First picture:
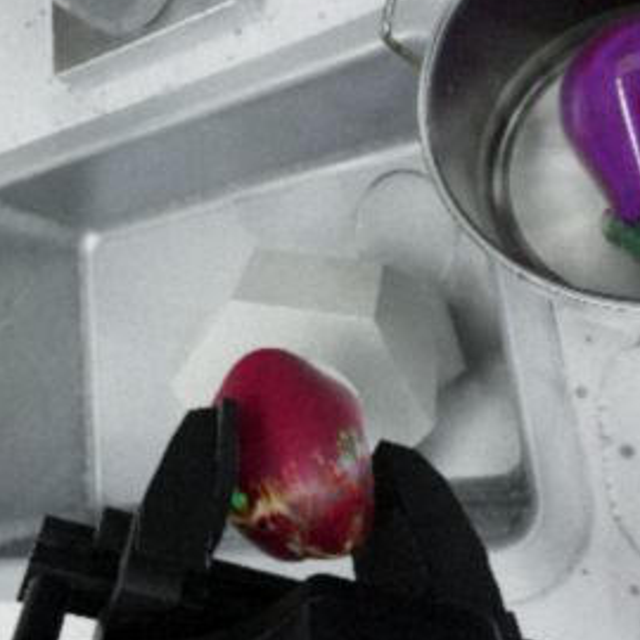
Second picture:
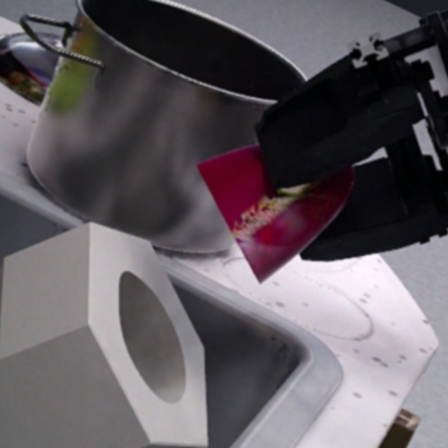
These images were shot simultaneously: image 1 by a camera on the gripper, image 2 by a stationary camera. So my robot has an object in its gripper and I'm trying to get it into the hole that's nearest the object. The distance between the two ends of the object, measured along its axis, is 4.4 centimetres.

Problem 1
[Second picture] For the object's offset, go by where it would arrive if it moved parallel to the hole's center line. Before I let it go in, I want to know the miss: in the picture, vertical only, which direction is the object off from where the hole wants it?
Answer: Up
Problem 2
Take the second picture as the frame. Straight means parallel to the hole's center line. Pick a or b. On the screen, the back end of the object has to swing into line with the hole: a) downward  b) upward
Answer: a
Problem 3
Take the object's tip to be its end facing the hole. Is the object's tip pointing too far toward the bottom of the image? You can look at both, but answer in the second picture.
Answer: Yes
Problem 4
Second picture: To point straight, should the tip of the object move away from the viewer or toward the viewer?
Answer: away
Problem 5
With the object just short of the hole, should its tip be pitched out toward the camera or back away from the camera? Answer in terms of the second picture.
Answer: Back away from the camera
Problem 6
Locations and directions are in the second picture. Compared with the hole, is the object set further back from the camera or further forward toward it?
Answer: Further back
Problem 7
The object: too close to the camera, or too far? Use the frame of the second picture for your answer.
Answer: Too far
